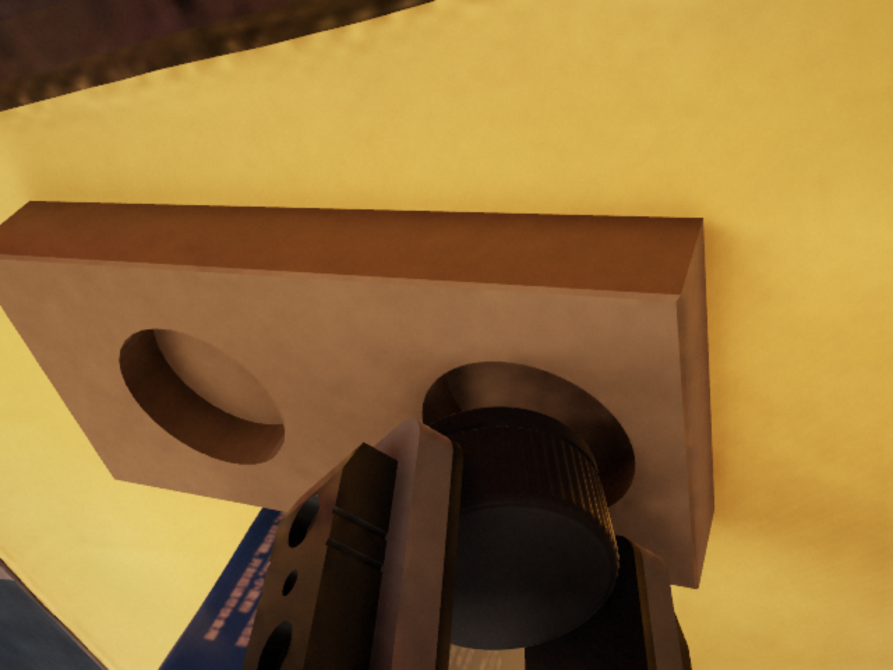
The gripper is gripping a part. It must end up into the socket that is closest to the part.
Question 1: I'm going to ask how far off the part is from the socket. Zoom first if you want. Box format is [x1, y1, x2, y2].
[240, 200, 700, 660]
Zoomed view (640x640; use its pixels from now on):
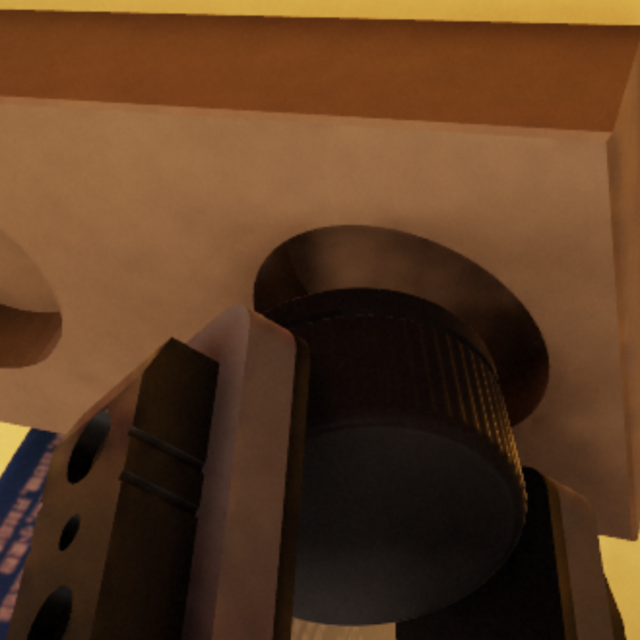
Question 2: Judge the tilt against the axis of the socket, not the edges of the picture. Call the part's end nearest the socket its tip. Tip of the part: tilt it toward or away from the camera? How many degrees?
Toward, 14°
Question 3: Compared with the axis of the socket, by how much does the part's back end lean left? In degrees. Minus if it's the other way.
-21
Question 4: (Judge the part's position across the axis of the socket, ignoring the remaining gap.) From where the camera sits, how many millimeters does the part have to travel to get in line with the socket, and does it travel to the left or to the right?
2.0 mm, to the right
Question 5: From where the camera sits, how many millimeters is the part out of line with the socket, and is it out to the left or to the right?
2.0 mm, to the left
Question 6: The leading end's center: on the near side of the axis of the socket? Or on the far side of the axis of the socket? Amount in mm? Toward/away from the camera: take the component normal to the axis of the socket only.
far side, 2.4 mm
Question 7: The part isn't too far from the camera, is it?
Yes, it is.
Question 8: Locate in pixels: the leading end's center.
[350, 398]
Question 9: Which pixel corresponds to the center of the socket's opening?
[395, 340]
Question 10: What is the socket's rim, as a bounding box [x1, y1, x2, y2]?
[253, 225, 549, 440]
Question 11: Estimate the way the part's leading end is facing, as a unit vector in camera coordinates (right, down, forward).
[-0.05, -0.57, 0.82]
